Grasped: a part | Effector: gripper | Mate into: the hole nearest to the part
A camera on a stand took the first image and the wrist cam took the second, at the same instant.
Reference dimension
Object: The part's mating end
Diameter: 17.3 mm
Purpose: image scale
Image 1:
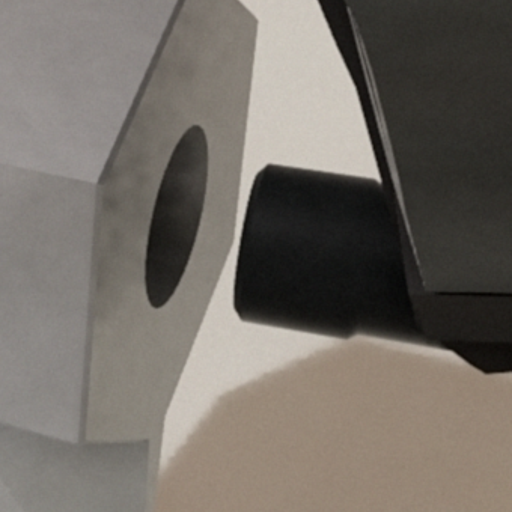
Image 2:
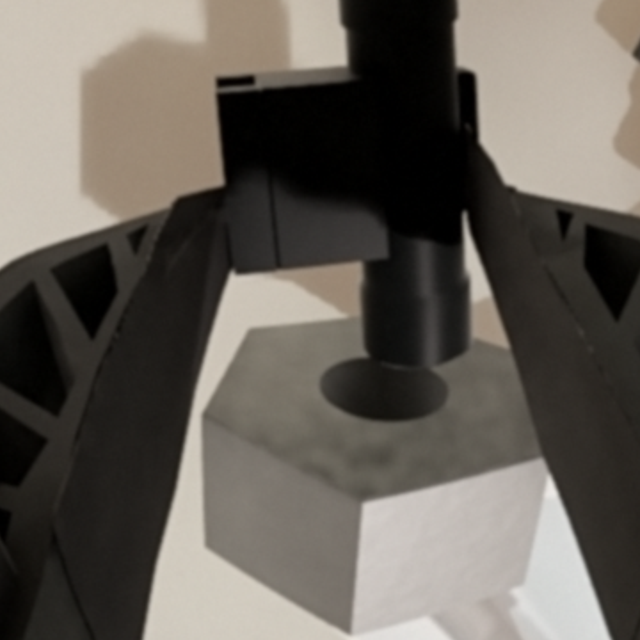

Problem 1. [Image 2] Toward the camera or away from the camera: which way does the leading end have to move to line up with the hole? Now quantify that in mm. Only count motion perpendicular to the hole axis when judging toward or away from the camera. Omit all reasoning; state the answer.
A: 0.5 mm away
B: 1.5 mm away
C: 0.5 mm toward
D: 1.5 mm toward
B
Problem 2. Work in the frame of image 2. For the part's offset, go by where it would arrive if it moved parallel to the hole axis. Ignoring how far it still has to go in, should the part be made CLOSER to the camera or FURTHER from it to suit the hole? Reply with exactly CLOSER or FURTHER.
FURTHER
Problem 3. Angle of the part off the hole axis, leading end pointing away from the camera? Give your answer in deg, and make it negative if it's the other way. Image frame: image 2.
-1
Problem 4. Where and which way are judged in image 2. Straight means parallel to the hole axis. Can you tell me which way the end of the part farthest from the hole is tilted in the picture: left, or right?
Left
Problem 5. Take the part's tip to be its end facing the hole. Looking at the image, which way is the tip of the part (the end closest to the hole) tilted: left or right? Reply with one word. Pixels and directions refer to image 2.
right
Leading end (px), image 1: (246, 241)
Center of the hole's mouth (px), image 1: (177, 217)
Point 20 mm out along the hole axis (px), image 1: (357, 255)
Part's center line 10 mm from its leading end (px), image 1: (341, 256)
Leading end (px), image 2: (418, 346)
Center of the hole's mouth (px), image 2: (384, 387)
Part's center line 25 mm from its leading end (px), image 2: (409, 199)
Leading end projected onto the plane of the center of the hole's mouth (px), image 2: (413, 394)
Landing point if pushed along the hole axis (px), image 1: (164, 223)
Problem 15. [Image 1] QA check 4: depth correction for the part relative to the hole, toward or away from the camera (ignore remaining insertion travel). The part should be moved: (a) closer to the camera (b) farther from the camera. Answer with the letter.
b
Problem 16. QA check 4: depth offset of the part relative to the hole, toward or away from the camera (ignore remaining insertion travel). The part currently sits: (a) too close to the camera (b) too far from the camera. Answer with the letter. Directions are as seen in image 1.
a
